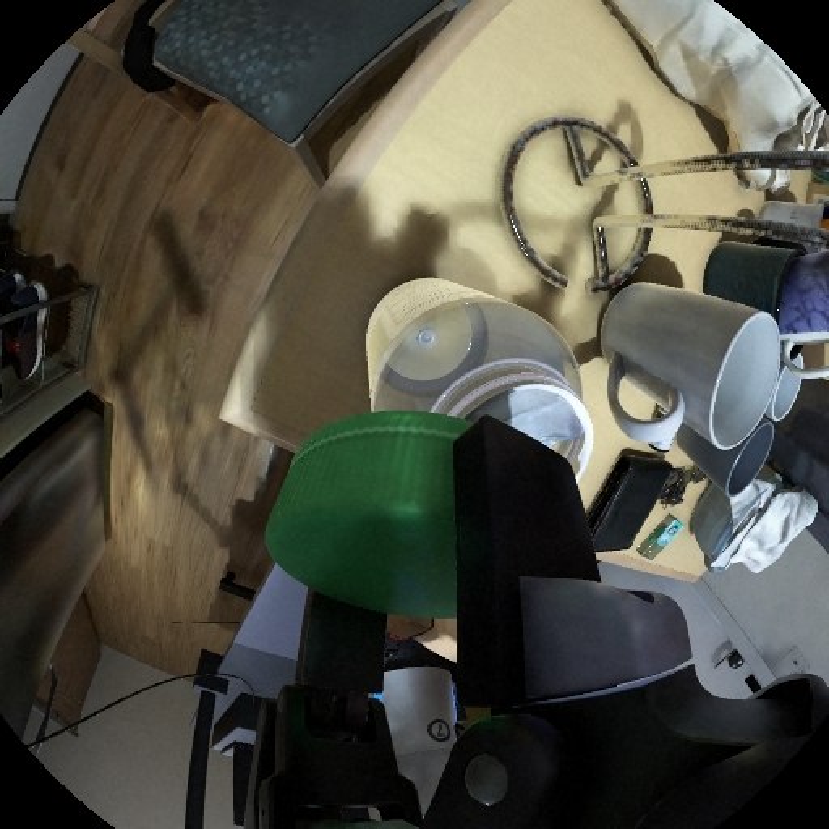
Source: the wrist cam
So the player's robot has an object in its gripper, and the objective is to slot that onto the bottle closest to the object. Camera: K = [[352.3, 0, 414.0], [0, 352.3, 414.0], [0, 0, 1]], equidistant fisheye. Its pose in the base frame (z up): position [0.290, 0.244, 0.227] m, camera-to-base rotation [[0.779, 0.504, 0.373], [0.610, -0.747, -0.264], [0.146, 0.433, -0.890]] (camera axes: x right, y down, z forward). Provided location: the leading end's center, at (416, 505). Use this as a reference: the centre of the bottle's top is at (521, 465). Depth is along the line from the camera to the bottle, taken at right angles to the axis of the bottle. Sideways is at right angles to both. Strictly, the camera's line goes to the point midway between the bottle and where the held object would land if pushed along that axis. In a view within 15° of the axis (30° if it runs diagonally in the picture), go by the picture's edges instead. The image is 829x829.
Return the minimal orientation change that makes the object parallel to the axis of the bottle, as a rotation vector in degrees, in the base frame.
[-22, 1, 0]
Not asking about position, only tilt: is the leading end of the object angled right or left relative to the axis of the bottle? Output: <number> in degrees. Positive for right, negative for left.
20.4
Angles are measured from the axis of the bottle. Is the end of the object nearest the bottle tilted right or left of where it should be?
right
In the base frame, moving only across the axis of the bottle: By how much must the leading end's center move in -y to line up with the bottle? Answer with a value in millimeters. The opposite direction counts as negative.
-18.5
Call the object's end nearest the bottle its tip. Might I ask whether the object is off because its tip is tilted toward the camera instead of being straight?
Yes
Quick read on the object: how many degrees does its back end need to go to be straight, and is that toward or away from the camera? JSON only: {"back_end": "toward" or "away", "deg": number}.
{"back_end": "toward", "deg": 9.7}
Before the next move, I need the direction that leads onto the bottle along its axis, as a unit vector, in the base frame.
[0.00, 0.00, -1.00]
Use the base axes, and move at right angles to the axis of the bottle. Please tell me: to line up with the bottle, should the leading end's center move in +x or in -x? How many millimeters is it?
25.8 mm +x
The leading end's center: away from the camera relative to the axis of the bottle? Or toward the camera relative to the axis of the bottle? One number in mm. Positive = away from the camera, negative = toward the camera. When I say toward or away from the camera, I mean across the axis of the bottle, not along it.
-14.8
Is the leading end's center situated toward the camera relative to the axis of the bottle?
Yes
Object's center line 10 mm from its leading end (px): (411, 544)
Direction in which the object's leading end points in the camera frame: [0.11, -0.68, 0.73]
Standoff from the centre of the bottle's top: 13.2 mm
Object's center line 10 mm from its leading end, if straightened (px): (423, 536)
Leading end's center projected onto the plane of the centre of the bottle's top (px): (408, 472)
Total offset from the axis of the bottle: 31.7 mm
